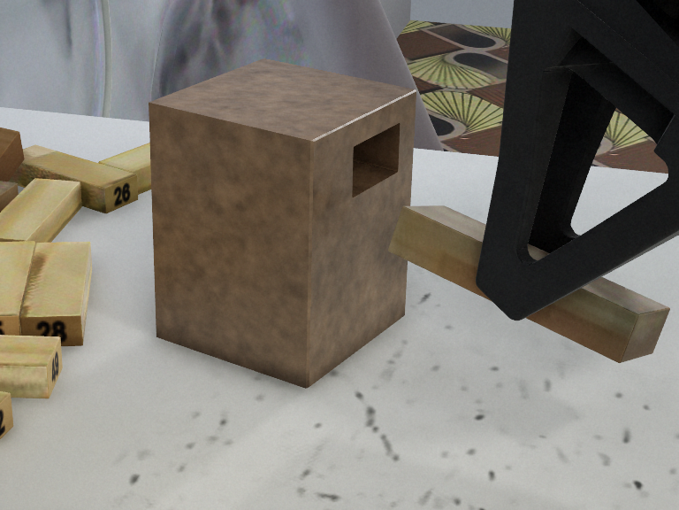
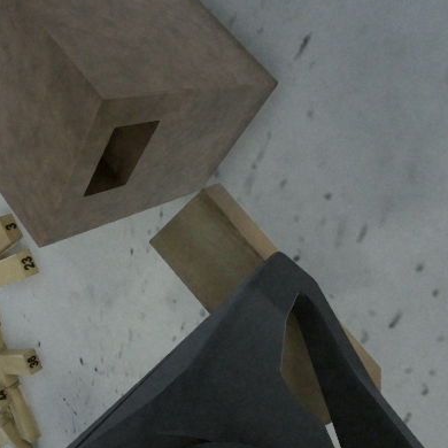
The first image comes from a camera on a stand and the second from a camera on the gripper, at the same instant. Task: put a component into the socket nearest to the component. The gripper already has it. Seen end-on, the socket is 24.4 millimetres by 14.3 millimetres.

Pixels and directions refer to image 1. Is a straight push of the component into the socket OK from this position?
Not yet. Swing the component's rear end 9° toward the top of the picture, pivoting on its leading end. Turn it 17° anticlockwise, as seen from its rear end. Move the component 14.7 mm toward the top of the picture and 0.7 mm further from the camera. Then slide it straight in.

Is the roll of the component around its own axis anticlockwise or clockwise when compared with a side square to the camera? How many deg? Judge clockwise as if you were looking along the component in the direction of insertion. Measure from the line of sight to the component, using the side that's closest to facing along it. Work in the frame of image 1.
13° anticlockwise

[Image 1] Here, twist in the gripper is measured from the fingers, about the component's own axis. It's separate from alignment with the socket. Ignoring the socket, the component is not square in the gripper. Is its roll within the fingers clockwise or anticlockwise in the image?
Clockwise

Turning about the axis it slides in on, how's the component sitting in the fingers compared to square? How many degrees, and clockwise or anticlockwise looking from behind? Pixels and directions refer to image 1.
6 degrees clockwise
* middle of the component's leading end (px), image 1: [415, 227]
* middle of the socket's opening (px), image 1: [376, 159]
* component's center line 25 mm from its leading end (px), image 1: [496, 265]
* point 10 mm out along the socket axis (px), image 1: [409, 167]
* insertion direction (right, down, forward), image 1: [-0.85, -0.24, 0.48]
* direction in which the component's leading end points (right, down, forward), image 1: [-0.78, -0.39, 0.49]
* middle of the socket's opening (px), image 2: [120, 159]
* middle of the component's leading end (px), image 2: [183, 211]
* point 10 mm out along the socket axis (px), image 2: [144, 189]
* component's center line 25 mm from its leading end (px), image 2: [243, 281]
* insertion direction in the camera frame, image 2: [-0.63, -0.75, 0.21]
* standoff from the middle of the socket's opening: 16.5 mm
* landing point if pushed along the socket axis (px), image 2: [148, 168]
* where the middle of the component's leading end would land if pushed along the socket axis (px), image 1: [361, 213]

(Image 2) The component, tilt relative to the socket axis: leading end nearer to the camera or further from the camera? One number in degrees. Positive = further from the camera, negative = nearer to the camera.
-9

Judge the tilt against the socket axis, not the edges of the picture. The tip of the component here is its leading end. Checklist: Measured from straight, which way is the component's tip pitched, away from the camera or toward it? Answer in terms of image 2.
The tip is pitched 9° toward the camera.
